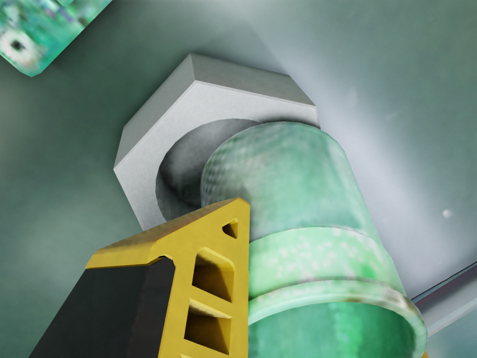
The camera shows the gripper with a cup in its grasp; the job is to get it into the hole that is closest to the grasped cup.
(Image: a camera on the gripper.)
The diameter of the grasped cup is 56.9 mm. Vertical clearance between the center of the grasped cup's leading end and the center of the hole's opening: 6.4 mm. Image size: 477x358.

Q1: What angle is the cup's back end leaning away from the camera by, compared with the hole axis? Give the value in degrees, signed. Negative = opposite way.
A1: 8

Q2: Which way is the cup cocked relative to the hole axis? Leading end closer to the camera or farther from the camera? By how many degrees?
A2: closer, 8 degrees

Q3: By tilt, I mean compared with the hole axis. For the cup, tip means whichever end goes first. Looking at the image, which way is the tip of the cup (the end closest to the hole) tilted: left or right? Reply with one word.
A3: right

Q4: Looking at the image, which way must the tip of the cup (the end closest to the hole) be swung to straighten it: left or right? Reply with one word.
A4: left

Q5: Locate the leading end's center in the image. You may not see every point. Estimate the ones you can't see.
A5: (274, 184)

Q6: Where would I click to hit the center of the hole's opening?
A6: (231, 188)

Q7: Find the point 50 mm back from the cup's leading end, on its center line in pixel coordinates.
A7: (299, 293)

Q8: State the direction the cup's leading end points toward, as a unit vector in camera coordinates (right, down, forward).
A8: [-0.08, -0.63, 0.78]

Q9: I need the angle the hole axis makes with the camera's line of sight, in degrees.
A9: 31 degrees

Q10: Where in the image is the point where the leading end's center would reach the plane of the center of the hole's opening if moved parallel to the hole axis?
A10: (271, 176)

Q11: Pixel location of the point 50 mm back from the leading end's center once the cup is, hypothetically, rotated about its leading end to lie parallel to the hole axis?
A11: (312, 272)
